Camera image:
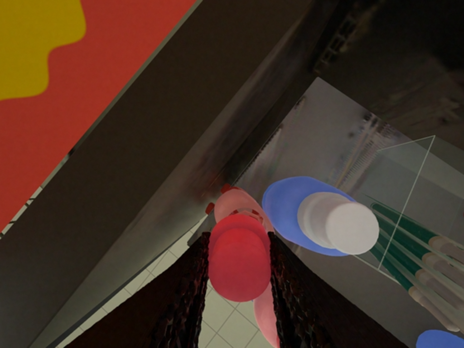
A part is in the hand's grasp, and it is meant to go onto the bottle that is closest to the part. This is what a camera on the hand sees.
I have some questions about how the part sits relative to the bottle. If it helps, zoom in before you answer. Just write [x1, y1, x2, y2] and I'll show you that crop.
[210, 170, 330, 290]
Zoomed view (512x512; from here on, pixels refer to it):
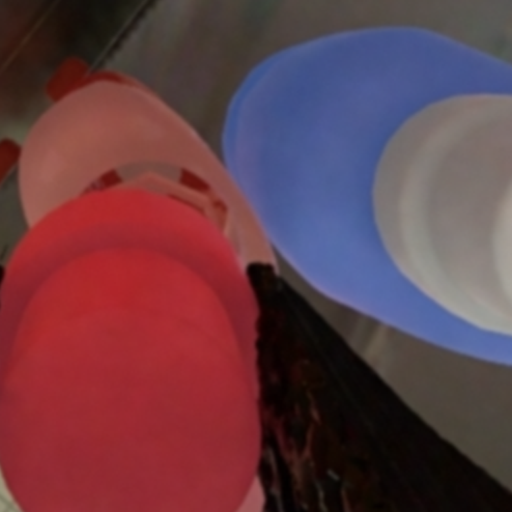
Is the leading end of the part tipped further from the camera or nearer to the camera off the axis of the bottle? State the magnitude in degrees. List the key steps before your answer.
If it were straight, the part would be seen about 19° from end-on
It's seen about 26° from end-on
Its back end leans 26 - 19 = 7° further from the camera, so its leading end points nearer to the camera
=> 7 degrees nearer
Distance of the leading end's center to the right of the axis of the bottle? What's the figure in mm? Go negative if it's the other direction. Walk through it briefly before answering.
Leading end at x=125, y=314, bottle at x=151, y=263
Gap along the axis ≈ 26.5 mm
Pushed straight on, it lands at x=125, y=262
Its miss has a component of 25.2 px to the left
Scale that way ≈ 5.54 px/mm
Offset = 25.2 / 5.54 = 4.5 mm
=> -4.5
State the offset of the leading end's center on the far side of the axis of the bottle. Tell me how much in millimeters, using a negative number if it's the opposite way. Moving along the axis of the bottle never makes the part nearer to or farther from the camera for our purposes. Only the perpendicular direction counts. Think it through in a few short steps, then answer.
Leading end at x=125, y=314, bottle at x=151, y=263
Gap along the axis ≈ 26.5 mm
Pushed straight on, it lands at x=125, y=262
Its miss has a component of 1.9 px nearer to the camera
Scale that way ≈ 5.68 px/mm
Offset = 1.9 / 5.68 = 0.3 mm
=> -0.3
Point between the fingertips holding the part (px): x=125, y=301
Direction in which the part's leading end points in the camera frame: [0.04, -0.04, 1.00]
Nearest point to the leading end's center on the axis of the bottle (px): x=157, y=316
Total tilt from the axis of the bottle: 7 degrees
